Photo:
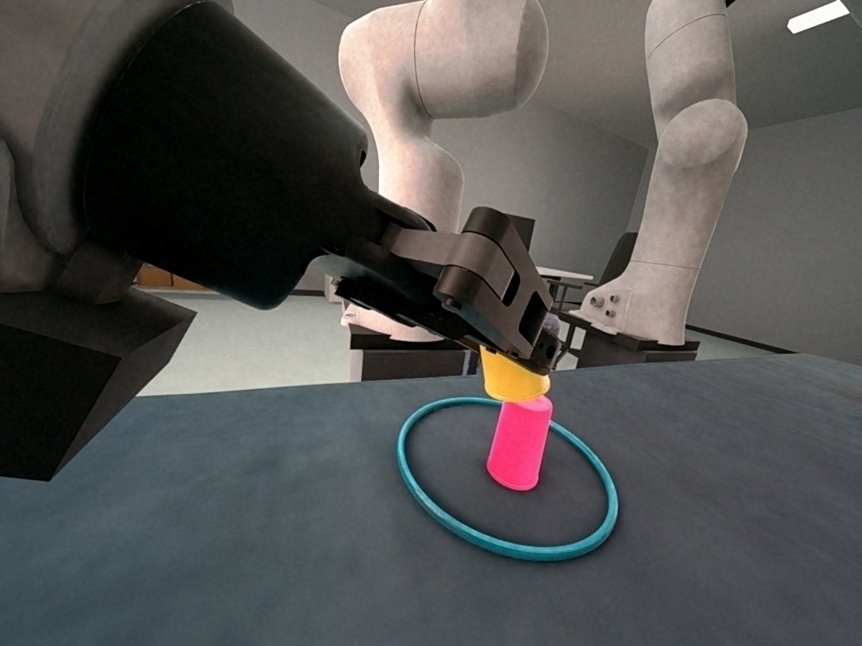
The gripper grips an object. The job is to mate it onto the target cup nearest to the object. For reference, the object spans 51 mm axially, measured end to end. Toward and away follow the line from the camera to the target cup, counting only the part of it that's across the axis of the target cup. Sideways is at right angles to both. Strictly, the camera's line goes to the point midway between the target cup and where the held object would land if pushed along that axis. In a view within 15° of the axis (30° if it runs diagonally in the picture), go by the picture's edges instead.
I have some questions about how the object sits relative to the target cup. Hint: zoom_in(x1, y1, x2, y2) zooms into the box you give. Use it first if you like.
zoom_in(450, 310, 590, 450)
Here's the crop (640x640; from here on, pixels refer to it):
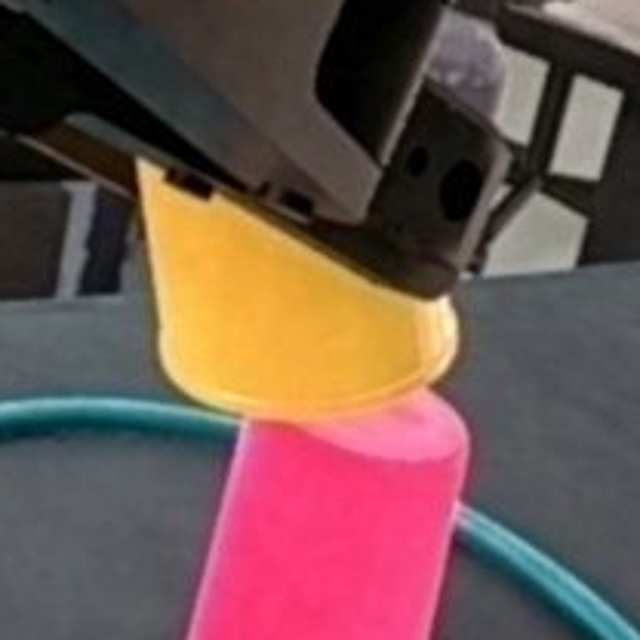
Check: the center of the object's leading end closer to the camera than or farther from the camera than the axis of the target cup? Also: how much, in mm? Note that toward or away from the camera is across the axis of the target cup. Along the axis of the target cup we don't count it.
closer, 8.0 mm
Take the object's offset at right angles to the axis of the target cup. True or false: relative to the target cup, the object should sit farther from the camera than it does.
True
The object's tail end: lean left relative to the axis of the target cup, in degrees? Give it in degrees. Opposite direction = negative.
17
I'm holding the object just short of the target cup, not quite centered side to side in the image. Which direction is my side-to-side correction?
Rightward.
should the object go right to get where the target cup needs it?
yes
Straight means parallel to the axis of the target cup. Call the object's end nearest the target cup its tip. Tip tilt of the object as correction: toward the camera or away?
As correction, the tip should be tilted 9° toward the camera.
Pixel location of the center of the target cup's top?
(362, 400)
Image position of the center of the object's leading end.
(305, 340)
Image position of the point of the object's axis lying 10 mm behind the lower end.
(295, 271)
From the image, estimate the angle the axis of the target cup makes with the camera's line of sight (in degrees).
65°
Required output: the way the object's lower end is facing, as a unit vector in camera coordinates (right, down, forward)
[0.20, 0.94, 0.28]
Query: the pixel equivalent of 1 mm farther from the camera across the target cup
3.2
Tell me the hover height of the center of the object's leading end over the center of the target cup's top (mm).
9.7 mm
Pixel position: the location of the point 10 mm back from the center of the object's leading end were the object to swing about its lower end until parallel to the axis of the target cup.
(320, 270)
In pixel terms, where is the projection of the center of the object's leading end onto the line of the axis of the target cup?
(377, 335)
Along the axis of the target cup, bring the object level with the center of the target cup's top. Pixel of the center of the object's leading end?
(290, 406)
